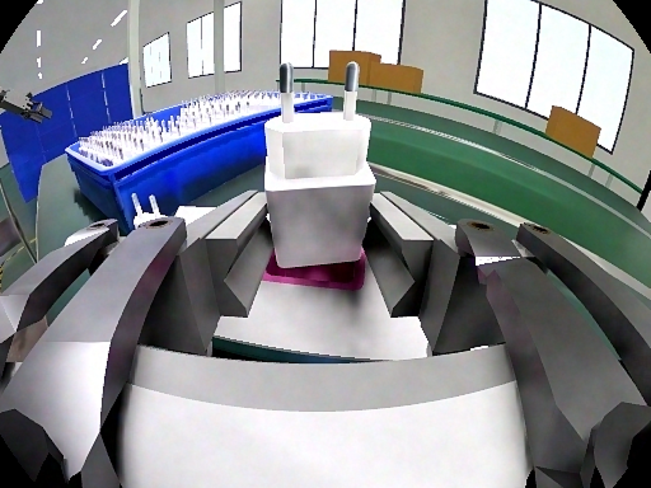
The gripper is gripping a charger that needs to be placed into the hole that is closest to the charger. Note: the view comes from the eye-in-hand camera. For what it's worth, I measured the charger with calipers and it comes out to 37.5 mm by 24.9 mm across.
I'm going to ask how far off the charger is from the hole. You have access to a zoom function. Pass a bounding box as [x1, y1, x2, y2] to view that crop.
[210, 30, 520, 340]
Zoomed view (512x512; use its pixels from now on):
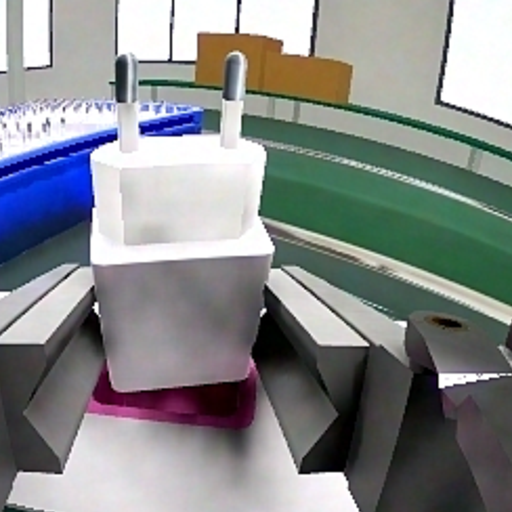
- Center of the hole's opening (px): (169, 365)
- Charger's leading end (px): (176, 352)
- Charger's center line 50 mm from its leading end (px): (178, 193)
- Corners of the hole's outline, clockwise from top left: (112, 320), (244, 330), (237, 418), (89, 402)
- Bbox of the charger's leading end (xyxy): [109, 317, 250, 394]
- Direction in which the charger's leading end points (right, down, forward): [-0.03, 0.65, 0.76]
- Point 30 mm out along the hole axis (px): (158, 300)
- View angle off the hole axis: 31 degrees
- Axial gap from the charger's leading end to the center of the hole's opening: 6 mm
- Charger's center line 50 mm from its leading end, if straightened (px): (158, 213)
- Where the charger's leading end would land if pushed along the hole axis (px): (178, 364)

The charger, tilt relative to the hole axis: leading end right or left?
Left

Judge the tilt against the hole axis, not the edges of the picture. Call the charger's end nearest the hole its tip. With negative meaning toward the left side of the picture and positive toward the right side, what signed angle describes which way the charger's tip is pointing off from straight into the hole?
-6°

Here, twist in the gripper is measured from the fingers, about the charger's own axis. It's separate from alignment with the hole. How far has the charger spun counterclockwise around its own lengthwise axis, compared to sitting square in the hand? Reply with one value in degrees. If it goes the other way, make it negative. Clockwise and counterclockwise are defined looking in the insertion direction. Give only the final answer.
8

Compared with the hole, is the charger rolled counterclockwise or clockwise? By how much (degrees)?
Counterclockwise, 16 degrees

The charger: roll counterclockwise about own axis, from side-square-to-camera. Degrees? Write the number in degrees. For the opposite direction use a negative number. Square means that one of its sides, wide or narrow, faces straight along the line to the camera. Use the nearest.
8

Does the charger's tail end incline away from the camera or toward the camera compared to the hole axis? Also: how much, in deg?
Away, 7 degrees

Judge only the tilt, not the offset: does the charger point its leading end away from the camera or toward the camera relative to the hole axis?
Toward

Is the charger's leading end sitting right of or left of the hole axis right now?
Right
